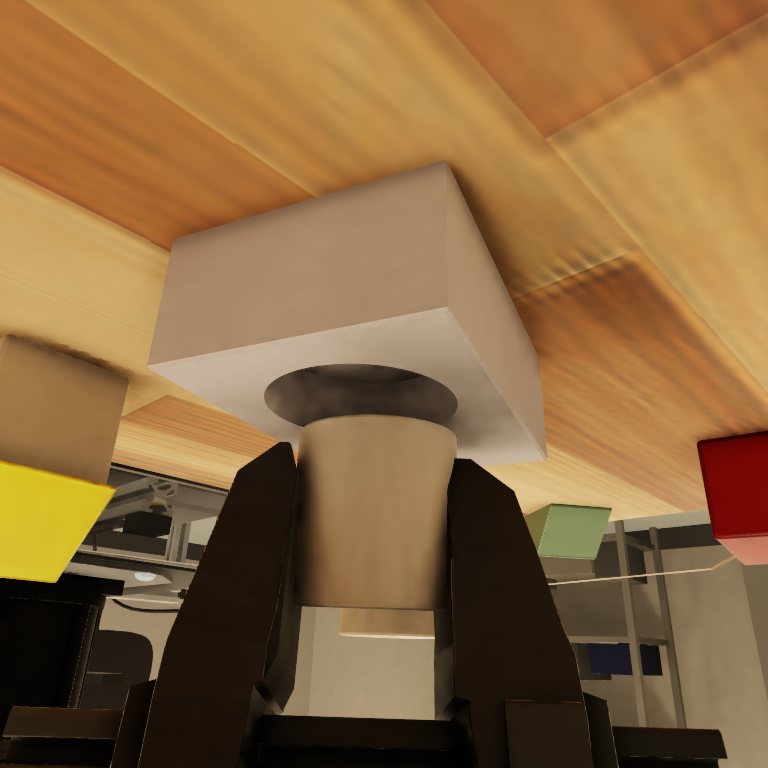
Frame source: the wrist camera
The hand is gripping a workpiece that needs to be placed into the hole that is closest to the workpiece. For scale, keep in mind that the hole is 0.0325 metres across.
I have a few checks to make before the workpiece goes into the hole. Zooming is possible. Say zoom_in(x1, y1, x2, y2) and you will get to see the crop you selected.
zoom_in(170, 300, 560, 690)
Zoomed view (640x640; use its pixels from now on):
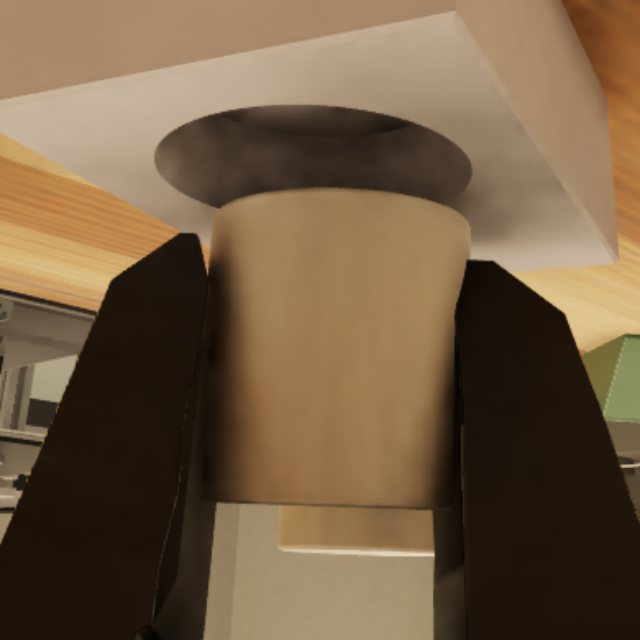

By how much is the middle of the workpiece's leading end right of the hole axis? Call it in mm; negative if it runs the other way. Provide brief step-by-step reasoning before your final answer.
Leading end at (341, 223), hole at (313, 173)
Gap along the axis ≈ 2.2 mm
Pushed straight in, it lands at (342, 204)
Its miss has a component of 29.9 px right
Scale that way ≈ 9.3 px/mm
Offset = 29.9 / 9.3 = 3.2 mm
Answer: 3.2

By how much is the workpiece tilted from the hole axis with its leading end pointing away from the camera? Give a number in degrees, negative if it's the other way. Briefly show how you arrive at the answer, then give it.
If it were straight, the workpiece would be seen about 71° from end-on
It's seen about 75° from end-on
Its rear end leans 75 - 71 = 4° away from the camera, so its leading end points toward the camera
Answer: -4

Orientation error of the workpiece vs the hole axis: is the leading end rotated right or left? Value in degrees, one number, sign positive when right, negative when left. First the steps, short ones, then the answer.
Leading end at (341, 223)
20 mm back along its center line: (334, 410)
If it were straight, that would be at (334, 408)
The difference has a component of 0.4 px right
At about 9.68 px/mm, that's 0.4 / 9.68 = 0.0 mm
Its rear end leans asin(0.0 / 20) = 0° that way
Answer: 0

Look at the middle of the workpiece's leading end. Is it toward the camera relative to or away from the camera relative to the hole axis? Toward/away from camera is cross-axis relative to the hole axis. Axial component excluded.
Away

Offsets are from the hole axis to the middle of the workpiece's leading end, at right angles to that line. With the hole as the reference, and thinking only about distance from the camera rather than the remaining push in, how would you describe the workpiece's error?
Further from the camera than the target
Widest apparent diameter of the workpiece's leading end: 258 px
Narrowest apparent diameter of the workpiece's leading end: 67 px
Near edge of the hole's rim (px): (313, 104)
